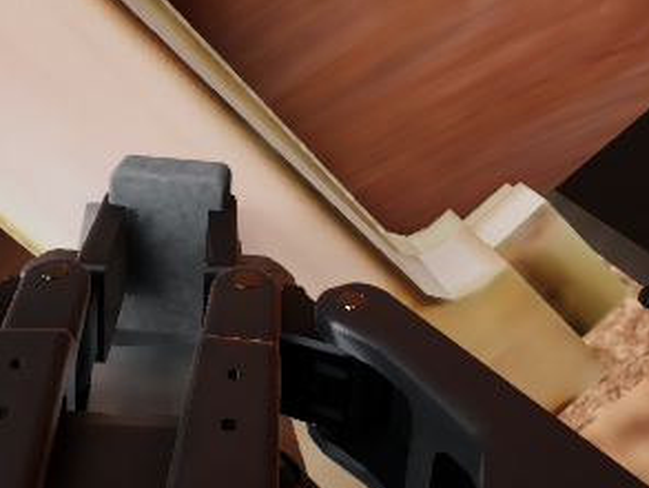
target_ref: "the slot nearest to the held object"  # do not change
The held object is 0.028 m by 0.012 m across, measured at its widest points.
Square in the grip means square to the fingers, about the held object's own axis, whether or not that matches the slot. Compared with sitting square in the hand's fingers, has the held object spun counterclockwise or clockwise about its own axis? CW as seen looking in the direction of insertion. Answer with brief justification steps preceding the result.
Across its leading end, its midline runs from (115,316) to (222,328)
Square in the fingers, that would run from (114,319) to (222,325)
So it's rolled about 6° clockwise
So: Clockwise

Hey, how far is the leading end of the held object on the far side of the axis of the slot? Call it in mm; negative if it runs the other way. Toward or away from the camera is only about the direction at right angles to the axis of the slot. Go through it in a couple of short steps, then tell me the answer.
Leading end at (168,322), slot at (168,327)
Gap along the axis ≈ 1.1 mm
Pushed straight in, it lands at (168,326)
Its miss has a component of 1.3 px to the far side
Scale that way ≈ 2.43 px/mm
Offset = 1.3 / 2.43 = 0.5 mm
So: 0.5

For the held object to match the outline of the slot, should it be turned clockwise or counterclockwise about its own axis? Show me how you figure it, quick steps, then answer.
Across its leading end, its midline runs from (115,316) to (222,328)
Matched to the slot, that would run from (113,324) to (222,320)
So it's rolled about 13° clockwise
So: Counterclockwise

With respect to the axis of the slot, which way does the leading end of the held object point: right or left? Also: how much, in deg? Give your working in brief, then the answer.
Leading end at (168,322)
30 mm back along its center line: (170,212)
If it were straight, that would be at (170,211)
The difference has a component of 0.5 px right
At about 4.17 px/mm, that's 0.5 / 4.17 = 0.1 mm
Its back end leans asin(0.1 / 30) = 0° that way
So: 0°
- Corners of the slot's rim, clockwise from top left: (110,313), (223,310), (230,342), (108,346)
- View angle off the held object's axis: 55°
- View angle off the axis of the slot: 56°
